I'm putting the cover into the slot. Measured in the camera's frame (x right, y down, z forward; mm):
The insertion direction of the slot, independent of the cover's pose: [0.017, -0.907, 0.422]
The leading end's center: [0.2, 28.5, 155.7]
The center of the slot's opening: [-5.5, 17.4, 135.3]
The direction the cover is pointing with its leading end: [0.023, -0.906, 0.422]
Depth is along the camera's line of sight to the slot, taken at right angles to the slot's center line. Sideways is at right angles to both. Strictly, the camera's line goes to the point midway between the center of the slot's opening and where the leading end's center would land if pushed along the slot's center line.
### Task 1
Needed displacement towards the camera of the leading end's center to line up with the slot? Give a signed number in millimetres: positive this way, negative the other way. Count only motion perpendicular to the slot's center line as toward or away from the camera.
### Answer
23
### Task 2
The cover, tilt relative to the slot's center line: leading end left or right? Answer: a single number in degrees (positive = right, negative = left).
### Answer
0
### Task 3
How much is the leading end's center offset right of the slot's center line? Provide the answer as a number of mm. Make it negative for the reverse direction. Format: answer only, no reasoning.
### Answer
6
